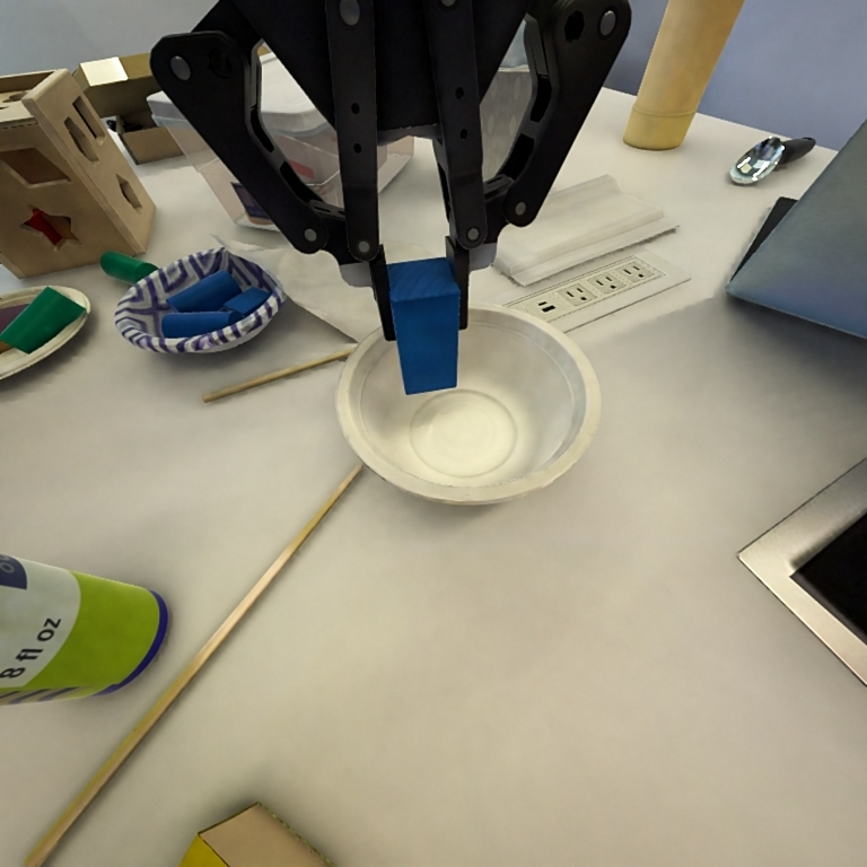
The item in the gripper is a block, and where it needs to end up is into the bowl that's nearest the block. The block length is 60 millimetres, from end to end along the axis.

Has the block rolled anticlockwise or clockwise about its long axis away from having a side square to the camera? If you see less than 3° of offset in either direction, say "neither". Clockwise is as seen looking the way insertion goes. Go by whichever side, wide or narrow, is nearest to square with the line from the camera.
Anticlockwise
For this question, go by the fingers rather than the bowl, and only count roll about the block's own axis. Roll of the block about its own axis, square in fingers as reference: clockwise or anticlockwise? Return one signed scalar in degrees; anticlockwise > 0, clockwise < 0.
1
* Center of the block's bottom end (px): (427, 373)
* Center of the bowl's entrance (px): (465, 380)
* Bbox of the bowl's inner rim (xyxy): [350, 308, 585, 486]
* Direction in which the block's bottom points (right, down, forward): [0.03, 0.56, 0.83]
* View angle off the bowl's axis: 43°
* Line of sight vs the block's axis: 44°
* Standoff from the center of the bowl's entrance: 7.0 mm
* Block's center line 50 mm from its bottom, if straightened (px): (421, 298)
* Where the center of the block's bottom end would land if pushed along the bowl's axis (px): (427, 381)
